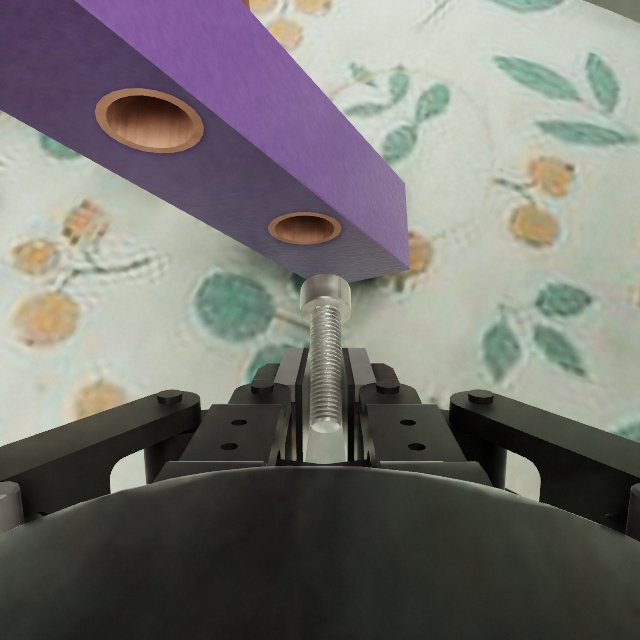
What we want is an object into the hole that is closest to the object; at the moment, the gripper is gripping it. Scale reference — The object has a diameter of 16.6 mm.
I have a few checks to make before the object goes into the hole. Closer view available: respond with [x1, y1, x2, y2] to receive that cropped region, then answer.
[100, 120, 460, 480]
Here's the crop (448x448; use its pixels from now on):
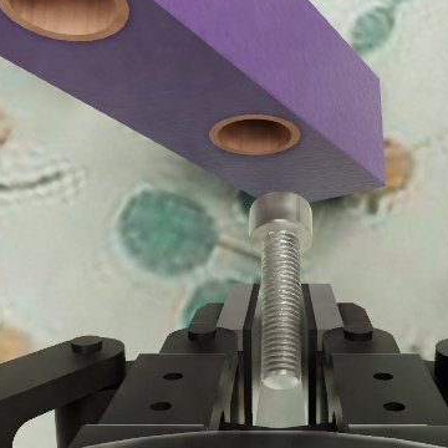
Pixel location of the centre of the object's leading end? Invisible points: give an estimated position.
(280, 210)
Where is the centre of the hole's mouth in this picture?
(254, 136)
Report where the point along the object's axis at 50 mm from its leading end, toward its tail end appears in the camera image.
(281, 380)
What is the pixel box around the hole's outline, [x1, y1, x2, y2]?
[217, 118, 291, 151]
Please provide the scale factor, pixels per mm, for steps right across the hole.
3.6
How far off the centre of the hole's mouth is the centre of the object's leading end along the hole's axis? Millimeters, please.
22.1 mm
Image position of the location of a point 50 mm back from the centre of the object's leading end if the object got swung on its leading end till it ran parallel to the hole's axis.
(283, 399)
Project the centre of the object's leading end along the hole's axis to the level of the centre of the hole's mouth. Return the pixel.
(279, 135)
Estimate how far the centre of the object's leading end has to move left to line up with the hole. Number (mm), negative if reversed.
6.9
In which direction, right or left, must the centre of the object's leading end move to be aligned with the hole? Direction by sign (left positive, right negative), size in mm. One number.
6.9
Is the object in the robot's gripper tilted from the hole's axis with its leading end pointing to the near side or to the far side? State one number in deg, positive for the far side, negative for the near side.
20
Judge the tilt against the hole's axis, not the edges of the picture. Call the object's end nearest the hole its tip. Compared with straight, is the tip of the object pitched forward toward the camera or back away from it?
The tip is pitched back away from the camera.
